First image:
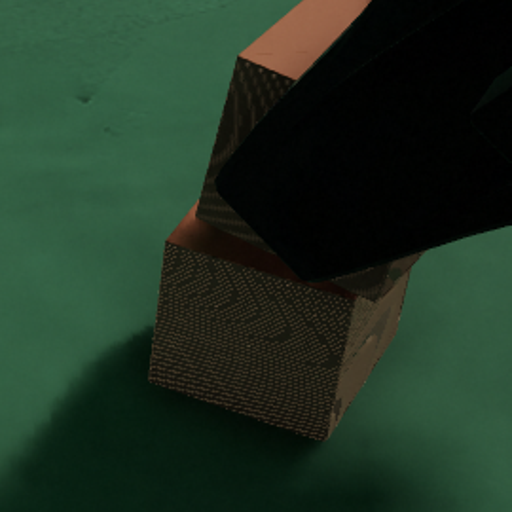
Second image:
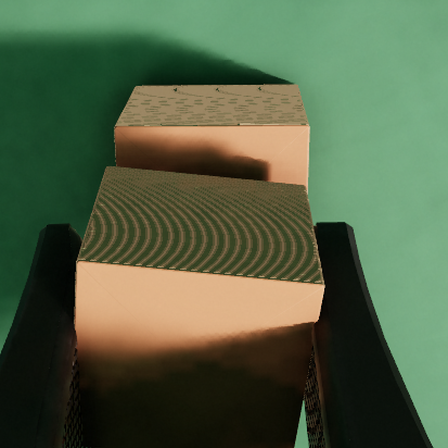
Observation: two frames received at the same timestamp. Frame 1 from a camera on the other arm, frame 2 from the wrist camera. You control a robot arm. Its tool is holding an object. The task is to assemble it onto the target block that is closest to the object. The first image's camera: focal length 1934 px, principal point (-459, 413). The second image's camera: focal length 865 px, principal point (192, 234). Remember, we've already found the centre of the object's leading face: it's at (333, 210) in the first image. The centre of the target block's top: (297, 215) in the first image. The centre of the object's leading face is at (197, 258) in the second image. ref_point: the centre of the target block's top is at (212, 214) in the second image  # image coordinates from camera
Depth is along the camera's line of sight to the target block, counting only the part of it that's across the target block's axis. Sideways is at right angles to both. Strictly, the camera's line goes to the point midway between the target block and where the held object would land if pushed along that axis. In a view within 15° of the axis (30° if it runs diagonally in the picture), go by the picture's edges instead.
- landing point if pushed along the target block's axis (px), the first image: (328, 234)
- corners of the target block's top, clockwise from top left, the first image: (244, 138), (431, 190), (355, 301), (162, 241)
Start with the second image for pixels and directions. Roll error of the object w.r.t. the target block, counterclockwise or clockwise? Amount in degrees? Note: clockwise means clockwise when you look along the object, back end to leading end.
7 degrees clockwise
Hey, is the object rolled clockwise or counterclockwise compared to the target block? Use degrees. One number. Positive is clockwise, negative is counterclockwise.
7
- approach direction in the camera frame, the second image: [0.05, -0.38, 0.92]
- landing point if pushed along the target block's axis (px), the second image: (198, 247)
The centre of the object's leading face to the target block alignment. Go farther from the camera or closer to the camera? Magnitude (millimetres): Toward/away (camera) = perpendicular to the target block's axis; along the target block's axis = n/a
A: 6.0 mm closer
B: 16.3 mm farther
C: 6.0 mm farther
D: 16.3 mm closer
A
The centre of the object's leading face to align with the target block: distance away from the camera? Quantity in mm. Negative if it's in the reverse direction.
-6.0
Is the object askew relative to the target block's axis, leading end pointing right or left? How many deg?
1 degree left
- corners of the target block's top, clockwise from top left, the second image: (112, 125), (310, 123), (305, 297), (122, 297)
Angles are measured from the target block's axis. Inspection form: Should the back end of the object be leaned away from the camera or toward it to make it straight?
The back end should be leaned 6° toward the camera.
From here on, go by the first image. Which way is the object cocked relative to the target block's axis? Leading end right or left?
left
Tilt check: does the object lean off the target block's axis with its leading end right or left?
left
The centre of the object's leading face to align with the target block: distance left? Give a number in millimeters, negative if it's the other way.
5.0
